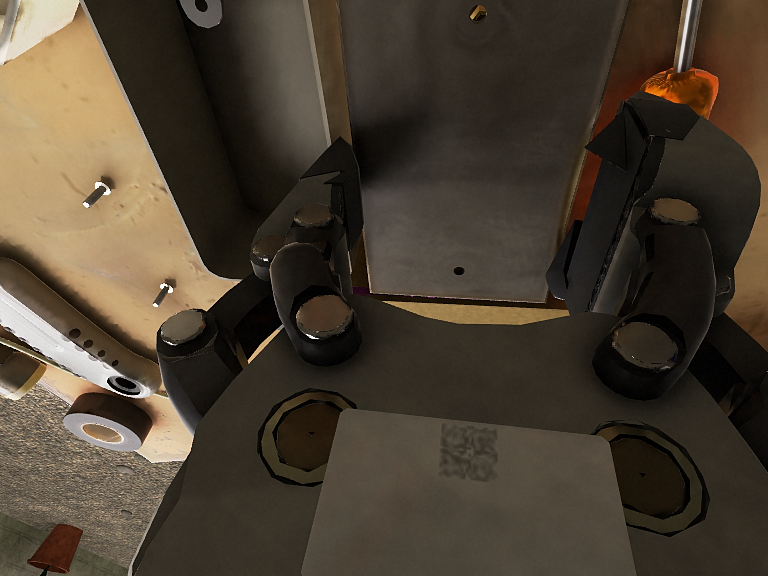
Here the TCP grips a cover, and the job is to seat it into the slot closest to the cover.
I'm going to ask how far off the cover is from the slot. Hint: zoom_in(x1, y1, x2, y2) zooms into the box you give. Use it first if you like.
zoom_in(230, 0, 680, 450)
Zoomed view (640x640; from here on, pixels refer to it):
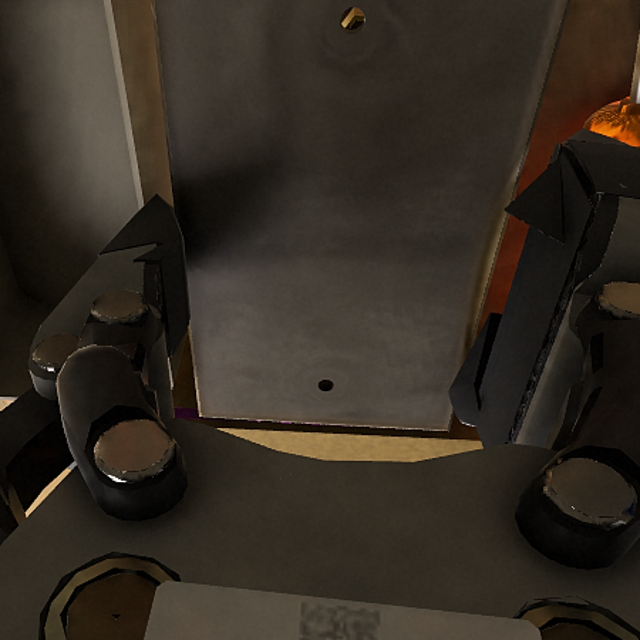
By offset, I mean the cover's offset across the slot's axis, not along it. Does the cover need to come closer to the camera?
No.
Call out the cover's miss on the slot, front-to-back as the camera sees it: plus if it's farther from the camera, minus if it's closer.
-2 mm
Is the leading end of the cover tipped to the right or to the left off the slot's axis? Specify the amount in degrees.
Left, 1°
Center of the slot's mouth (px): [293, 418]
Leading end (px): [321, 422]
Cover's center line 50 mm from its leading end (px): [335, 260]
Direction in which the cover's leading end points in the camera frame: [0.05, 0.70, 0.71]
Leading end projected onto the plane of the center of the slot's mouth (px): [321, 425]
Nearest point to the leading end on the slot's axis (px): [293, 415]
